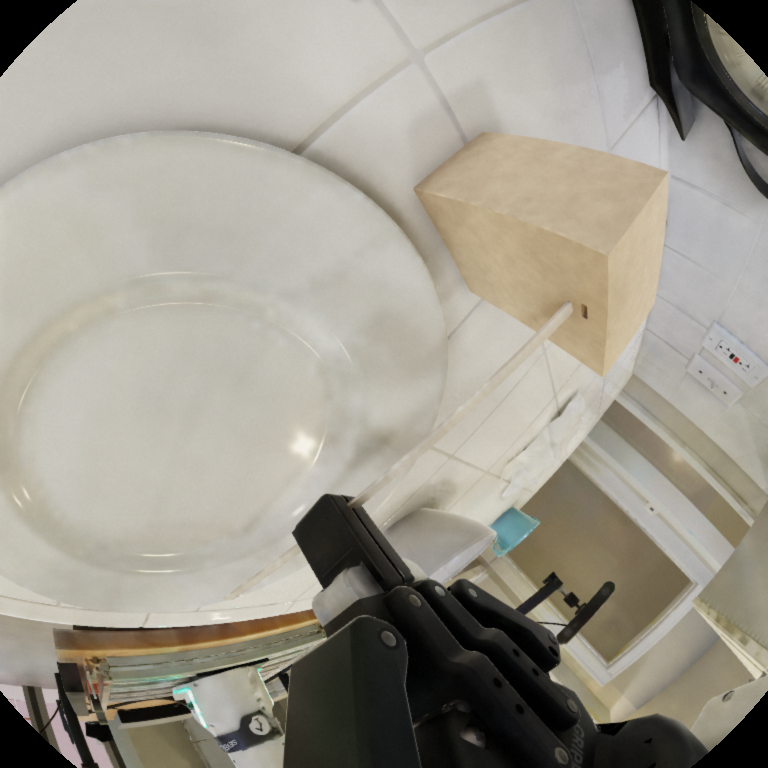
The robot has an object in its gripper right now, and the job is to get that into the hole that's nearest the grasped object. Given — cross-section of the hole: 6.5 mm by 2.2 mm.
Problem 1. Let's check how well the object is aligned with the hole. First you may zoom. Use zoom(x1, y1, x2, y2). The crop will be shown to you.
zoom(510, 270, 610, 370)
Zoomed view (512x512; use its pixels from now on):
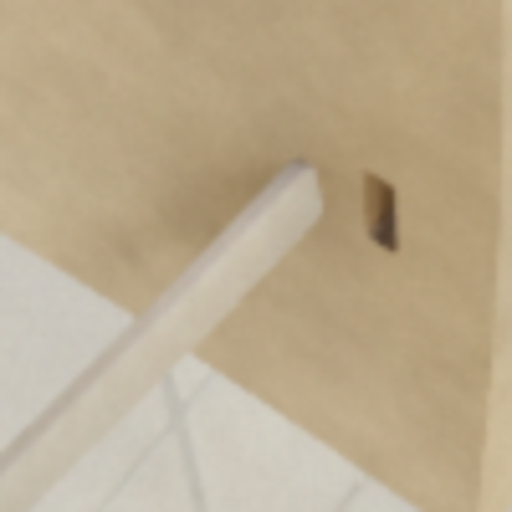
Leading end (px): (311, 183)
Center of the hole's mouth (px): (380, 212)
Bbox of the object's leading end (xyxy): [296, 151, 324, 214]
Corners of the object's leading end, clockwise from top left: (296, 151), (312, 162), (324, 214), (309, 203)
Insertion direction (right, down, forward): [0.69, -0.72, -0.07]
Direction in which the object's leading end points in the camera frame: [0.70, -0.68, -0.21]

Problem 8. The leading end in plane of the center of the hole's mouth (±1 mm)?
Yes
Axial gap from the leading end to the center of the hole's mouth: 0.8 mm
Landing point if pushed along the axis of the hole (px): (318, 174)
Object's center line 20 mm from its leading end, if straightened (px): (97, 434)

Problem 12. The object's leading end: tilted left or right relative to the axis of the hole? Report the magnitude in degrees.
Right, 4°

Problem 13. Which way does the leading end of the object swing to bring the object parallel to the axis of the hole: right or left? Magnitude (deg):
Left, 4°

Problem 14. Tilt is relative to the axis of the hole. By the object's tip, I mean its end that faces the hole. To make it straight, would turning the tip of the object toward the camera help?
No

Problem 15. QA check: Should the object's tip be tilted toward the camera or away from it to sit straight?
The tip should be tilted 7° away from the camera.
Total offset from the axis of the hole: 4.4 mm
